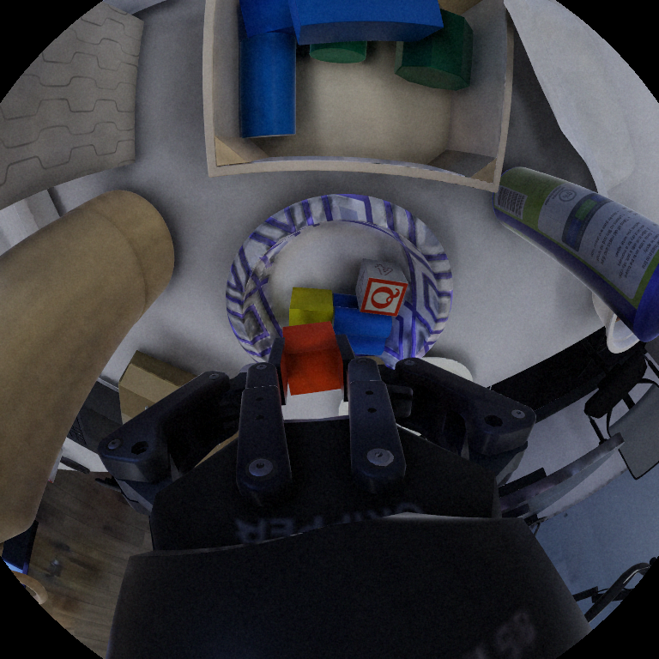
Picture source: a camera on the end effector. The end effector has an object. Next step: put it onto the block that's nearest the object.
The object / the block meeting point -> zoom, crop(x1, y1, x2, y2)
crop(230, 280, 370, 420)
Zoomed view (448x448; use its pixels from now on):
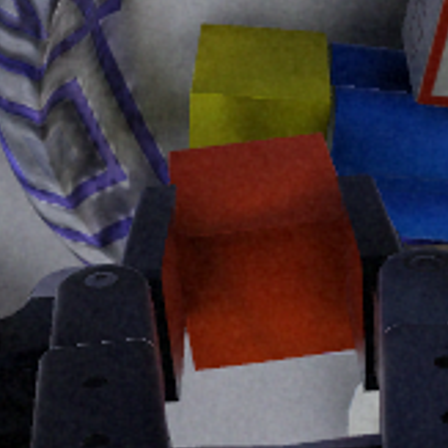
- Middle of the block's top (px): (256, 153)
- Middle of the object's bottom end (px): (252, 206)
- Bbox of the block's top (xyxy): [186, 92, 332, 208]
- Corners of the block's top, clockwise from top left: (189, 92), (332, 102), (317, 208), (186, 200)
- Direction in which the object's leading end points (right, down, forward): [-0.16, -0.49, 0.86]
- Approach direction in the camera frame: [-0.04, -0.63, 0.78]
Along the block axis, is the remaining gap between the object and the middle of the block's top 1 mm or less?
No
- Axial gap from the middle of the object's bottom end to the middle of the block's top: 19.7 mm
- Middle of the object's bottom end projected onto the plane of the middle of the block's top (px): (254, 143)
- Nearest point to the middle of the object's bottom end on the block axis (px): (254, 216)
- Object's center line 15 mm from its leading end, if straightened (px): (250, 261)
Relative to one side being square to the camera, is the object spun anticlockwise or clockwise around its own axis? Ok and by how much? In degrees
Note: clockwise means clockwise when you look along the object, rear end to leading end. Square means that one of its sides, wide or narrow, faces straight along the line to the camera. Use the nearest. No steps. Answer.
3 degrees clockwise
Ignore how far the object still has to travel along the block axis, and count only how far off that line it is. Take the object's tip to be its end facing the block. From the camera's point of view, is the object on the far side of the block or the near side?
The near side
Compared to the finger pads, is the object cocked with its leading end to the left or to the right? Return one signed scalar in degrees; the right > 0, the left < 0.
-4
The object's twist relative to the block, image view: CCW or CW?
CCW
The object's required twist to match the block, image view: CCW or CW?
CW
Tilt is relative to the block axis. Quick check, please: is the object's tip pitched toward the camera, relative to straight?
No
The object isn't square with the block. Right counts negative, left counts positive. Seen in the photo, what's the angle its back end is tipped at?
-6°
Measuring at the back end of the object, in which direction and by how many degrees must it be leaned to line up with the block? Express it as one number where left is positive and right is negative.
+6°
